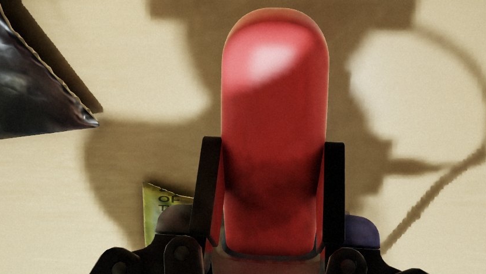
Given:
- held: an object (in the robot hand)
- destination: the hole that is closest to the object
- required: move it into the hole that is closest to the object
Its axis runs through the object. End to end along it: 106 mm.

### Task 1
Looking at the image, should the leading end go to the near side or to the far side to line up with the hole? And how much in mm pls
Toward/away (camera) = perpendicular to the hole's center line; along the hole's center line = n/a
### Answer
0 mm
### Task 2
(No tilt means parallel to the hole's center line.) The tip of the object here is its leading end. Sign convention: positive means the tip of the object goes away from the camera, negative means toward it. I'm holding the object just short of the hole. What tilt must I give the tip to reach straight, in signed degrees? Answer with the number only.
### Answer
-6
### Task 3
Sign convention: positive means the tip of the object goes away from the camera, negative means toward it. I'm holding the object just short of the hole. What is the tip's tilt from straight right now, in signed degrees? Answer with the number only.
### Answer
6
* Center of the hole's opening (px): [270, 240]
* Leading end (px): [269, 239]
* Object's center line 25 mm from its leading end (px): [270, 203]
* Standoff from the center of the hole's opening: 1 mm
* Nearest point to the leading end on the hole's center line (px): [270, 238]
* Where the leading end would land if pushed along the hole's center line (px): [269, 240]
